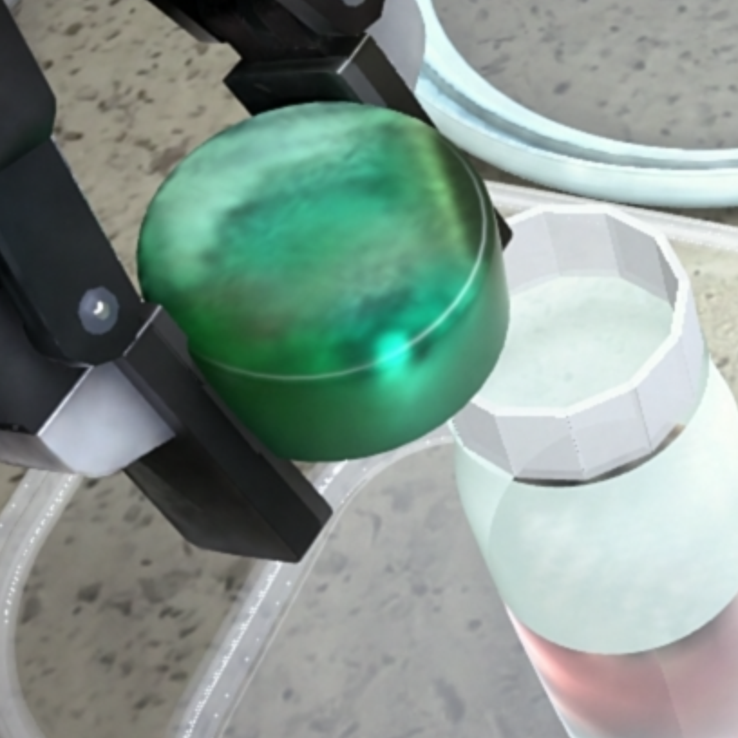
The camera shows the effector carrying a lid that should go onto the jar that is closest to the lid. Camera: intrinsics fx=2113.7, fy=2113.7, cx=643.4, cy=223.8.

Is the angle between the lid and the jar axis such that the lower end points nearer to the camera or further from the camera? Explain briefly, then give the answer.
Lower end at (337, 318)
10 mm back along its center line: (325, 269)
If it were straight, that would be at (315, 265)
The difference has a component of 6.0 px nearer to the camera
At about 6.2 px/mm, that's 6.0 / 6.2 = 1.0 mm
Its top leans asin(1.0 / 10) = 6° that way, so its lower end points further from the camera
Answer: further
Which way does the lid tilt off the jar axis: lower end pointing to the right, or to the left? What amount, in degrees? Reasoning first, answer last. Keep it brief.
Lower end at (337, 318)
10 mm back along its center line: (325, 269)
If it were straight, that would be at (315, 265)
The difference has a component of 8.2 px to the right
At about 8.58 px/mm, that's 8.2 / 8.58 = 1.0 mm
Its top leans asin(1.0 / 10) = 6° that way, so its lower end points to the left
Answer: 6 degrees left
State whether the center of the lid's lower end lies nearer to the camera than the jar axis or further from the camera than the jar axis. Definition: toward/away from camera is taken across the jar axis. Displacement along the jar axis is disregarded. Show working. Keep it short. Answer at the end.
Lower end at (337, 318), jar at (553, 306)
Gap along the axis ≈ 19.0 mm
Pushed straight on, it lands at (376, 409)
Its miss has a component of 36.8 px nearer to the camera
Scale that way ≈ 5.94 px/mm
Offset = 36.8 / 5.94 = 6.2 mm
Answer: nearer
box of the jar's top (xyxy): [420, 204, 688, 416]
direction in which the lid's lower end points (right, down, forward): [0.03, 0.61, 0.79]
